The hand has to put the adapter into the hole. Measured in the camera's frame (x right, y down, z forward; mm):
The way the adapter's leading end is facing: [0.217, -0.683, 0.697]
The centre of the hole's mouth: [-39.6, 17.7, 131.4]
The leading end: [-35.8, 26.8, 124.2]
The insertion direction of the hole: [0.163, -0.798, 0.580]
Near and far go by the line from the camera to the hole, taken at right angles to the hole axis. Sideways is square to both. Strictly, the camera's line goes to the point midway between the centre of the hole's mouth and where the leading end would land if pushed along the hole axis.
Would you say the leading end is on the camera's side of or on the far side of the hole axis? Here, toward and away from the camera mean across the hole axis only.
Camera's side
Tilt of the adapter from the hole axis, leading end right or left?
Right
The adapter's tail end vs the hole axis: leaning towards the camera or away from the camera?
Towards
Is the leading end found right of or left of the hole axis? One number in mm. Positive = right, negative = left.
5
